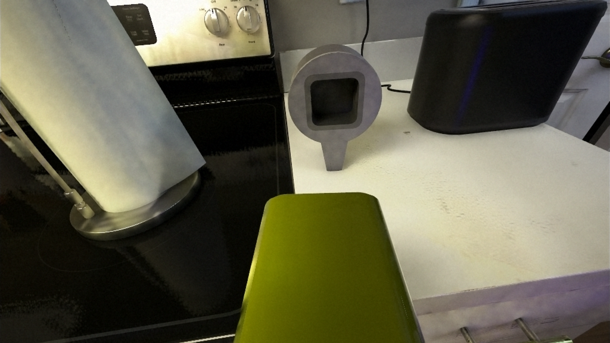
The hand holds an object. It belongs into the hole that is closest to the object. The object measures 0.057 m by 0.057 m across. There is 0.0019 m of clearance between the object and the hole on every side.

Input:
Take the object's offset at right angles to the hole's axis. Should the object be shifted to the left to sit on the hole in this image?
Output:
No

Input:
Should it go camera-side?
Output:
No.

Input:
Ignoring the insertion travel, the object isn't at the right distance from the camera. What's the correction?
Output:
Move it farther from the camera.

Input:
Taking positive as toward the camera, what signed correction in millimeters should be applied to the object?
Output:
-9.5 mm
